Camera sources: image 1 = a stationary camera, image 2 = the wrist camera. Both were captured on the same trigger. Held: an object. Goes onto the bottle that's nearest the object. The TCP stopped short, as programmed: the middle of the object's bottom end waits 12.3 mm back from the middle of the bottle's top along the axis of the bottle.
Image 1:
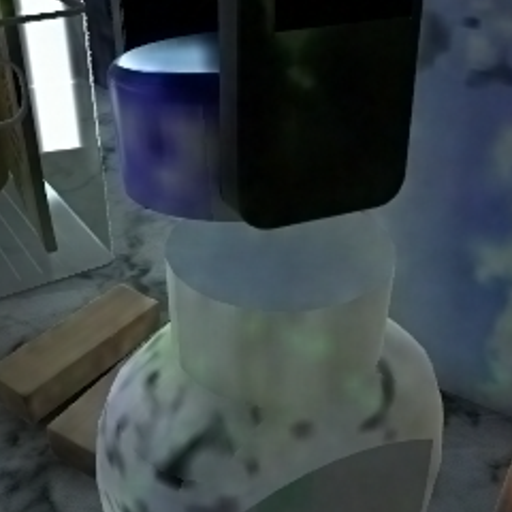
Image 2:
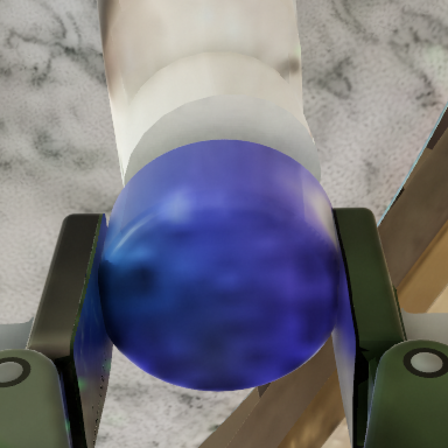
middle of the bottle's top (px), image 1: (279, 243)
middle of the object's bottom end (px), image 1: (258, 171)
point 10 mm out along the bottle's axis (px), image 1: (281, 186)
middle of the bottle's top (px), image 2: (222, 186)
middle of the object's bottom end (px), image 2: (222, 240)
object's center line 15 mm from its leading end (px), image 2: (222, 296)
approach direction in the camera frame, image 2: [-0.15, -0.57, 0.81]
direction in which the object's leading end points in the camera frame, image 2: [-0.02, -0.59, 0.81]
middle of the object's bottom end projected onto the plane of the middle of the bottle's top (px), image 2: (213, 201)
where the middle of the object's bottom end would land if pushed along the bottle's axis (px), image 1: (257, 242)
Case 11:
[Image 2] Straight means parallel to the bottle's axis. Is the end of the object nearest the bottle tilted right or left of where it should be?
right
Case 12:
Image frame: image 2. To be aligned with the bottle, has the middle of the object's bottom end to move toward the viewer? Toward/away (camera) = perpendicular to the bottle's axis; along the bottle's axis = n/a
yes
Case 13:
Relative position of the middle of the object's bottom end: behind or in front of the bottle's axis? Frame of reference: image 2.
behind
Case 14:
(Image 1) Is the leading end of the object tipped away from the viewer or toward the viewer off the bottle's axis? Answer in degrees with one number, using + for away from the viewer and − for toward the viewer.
-6
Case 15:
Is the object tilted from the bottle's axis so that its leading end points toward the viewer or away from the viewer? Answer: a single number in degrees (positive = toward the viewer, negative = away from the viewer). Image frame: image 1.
6
